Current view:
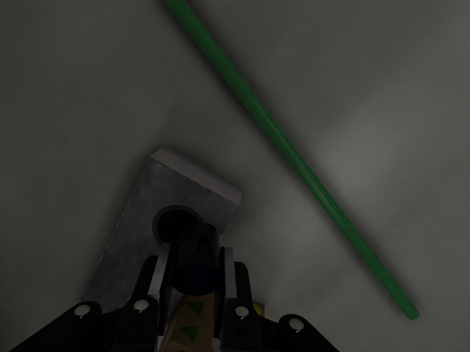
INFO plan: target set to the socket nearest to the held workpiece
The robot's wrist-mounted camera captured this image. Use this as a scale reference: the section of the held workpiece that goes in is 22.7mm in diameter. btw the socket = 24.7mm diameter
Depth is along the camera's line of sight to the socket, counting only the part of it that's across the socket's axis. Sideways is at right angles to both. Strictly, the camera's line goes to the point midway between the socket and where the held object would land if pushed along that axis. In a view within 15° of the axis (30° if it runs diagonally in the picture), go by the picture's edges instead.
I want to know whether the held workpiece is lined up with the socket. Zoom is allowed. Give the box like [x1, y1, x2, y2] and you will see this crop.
[110, 160, 290, 340]
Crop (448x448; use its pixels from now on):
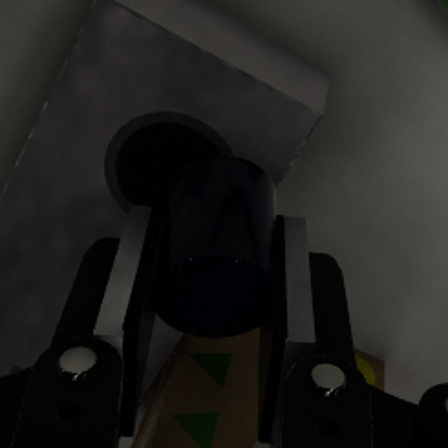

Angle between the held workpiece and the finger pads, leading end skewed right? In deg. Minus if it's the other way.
-2

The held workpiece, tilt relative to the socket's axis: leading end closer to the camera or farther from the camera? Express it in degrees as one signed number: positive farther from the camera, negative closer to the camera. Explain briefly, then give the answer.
Leading end at [221, 194]
20 mm back along its center line: [216, 272]
If it were straight, that would be at [200, 249]
The difference has a component of 17.1 px farther from the camera
At about 4.58 px/mm, that's 17.1 / 4.58 = 3.7 mm
Its rear end leans asin(3.7 / 20) = 11° that way, so its leading end points closer to the camera
=> -11

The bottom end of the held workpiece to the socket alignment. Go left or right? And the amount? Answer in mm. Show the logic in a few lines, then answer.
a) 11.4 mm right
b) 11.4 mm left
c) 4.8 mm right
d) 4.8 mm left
Leading end at [221, 194], socket at [171, 174]
Gap along the axis ≈ 6.7 mm
Pushed straight in, it lands at [227, 178]
Its miss has a component of 53.0 px right
Scale that way ≈ 4.63 px/mm
Offset = 53.0 / 4.63 = 11.4 mm
=> b

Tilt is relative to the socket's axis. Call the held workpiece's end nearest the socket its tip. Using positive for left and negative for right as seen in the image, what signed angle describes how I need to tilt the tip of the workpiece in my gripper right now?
-14°

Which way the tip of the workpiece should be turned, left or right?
It should be turned to the right.

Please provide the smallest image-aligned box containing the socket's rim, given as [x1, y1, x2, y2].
[115, 122, 227, 223]

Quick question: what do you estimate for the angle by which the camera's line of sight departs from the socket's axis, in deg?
32

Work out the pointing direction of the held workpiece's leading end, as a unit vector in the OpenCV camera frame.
[-0.05, -0.56, 0.83]
